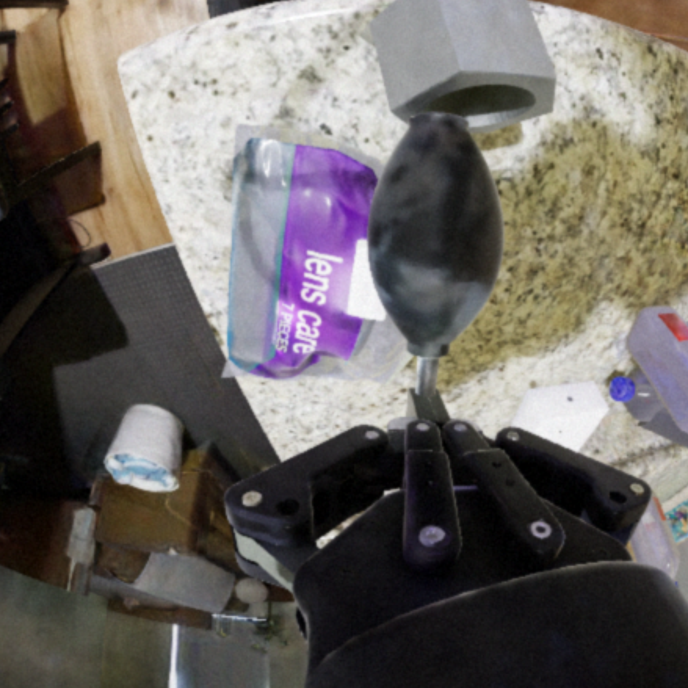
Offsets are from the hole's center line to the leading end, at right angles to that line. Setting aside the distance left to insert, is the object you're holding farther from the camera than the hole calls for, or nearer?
Nearer

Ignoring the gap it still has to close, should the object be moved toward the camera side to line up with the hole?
No

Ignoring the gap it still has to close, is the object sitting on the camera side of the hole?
Yes

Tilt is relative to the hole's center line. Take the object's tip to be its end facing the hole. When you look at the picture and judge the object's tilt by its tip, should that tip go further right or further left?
The tip should go further left.

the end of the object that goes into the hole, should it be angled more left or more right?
left

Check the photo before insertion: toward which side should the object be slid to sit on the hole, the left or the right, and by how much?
The right, 17.3 mm

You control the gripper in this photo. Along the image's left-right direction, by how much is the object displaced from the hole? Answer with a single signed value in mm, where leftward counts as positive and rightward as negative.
+17.3 mm

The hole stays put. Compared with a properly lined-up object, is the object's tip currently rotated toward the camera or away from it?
The tip is rotated 2° toward the camera.
